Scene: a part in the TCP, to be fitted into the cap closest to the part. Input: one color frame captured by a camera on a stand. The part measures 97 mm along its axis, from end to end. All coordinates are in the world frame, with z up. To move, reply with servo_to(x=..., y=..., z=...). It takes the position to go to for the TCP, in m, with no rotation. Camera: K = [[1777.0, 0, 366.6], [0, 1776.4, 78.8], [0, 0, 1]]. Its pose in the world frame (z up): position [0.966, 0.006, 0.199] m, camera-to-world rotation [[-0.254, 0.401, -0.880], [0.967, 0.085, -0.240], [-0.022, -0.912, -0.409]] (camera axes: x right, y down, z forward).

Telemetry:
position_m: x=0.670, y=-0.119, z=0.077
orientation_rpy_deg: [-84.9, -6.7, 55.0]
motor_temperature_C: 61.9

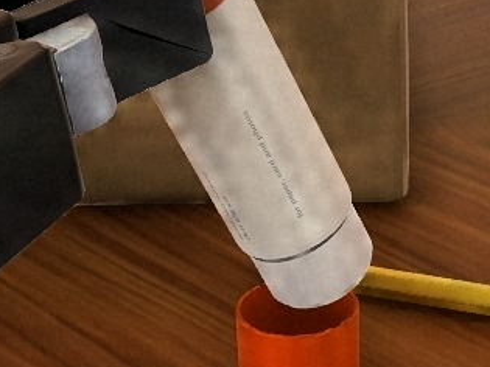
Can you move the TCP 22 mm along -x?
servo_to(x=0.648, y=-0.119, z=0.077)
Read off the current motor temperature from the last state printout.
61.9 C
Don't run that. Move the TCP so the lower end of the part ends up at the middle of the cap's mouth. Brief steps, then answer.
Now at x=0.670, y=-0.119, z=0.077
Move by x=0.001, y=-0.007, z=-0.009
x: 0.670 + 0.001 = 0.671
y: -0.119 - 0.007 = -0.126
z: 0.077 - 0.009 = 0.068
Answer: servo_to(x=0.671, y=-0.126, z=0.068)
